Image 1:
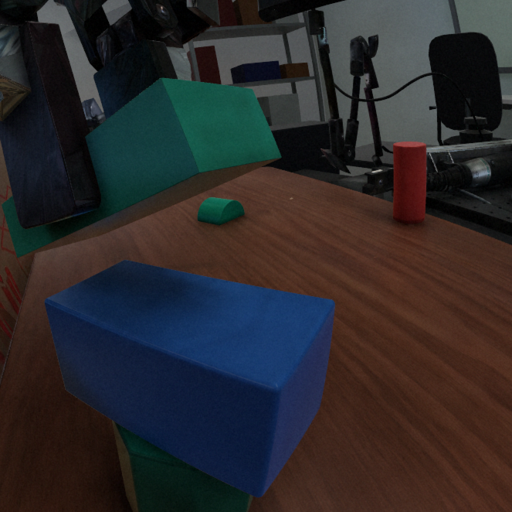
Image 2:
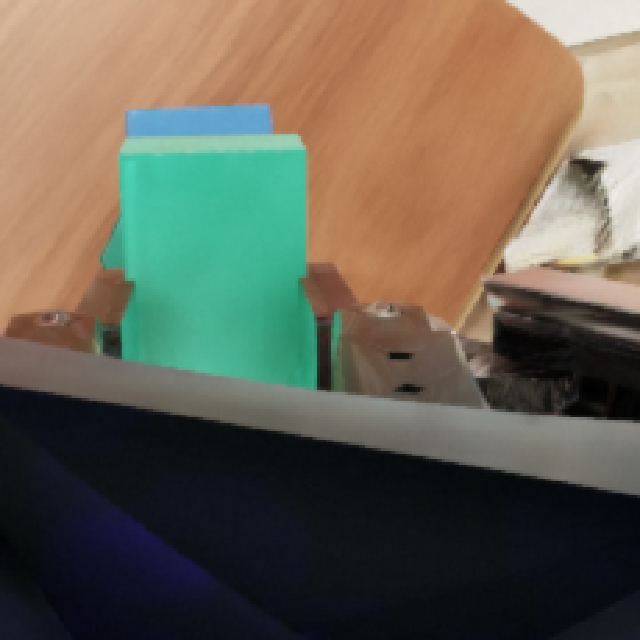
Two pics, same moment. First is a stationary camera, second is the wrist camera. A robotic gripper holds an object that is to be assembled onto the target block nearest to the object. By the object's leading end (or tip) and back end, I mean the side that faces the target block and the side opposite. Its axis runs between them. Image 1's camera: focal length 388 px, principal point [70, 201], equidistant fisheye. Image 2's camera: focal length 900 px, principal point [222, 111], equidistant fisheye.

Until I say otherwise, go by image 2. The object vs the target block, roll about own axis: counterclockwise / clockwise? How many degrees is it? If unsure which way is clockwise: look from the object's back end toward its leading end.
0.5° clockwise
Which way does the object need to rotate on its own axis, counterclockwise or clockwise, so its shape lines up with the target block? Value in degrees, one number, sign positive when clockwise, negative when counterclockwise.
-0.5
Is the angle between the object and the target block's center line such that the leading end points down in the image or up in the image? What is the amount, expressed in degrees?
21.3° up
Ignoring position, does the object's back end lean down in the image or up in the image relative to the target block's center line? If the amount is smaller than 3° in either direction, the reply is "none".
down
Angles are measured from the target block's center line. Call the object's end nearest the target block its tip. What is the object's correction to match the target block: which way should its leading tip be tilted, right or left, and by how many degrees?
Left, 5.2 degrees
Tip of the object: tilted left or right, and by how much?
Right by 5.2°
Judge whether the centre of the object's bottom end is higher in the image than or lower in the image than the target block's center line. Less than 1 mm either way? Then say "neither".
lower
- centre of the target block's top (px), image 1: [178, 303]
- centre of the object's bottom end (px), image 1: [131, 216]
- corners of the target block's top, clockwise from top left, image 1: [40, 298], [125, 256], [338, 298], [278, 391]
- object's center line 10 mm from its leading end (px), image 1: [116, 172]
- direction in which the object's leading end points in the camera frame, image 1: [0.30, 0.94, -0.16]
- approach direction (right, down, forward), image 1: [0.18, 0.96, 0.20]
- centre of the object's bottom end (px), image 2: [216, 309]
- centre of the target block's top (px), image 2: [206, 256]
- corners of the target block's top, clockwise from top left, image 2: [124, 106], [272, 102], [290, 406], [137, 415]
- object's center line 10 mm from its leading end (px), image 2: [216, 331]
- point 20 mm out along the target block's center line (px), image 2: [217, 247]
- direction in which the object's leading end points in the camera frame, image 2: [-0.01, -0.14, 0.99]
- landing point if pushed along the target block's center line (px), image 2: [206, 311]
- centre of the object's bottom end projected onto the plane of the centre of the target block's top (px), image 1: [142, 291]
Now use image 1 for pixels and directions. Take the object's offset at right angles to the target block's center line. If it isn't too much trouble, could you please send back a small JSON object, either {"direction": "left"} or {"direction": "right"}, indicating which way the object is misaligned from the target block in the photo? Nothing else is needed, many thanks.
{"direction": "left"}
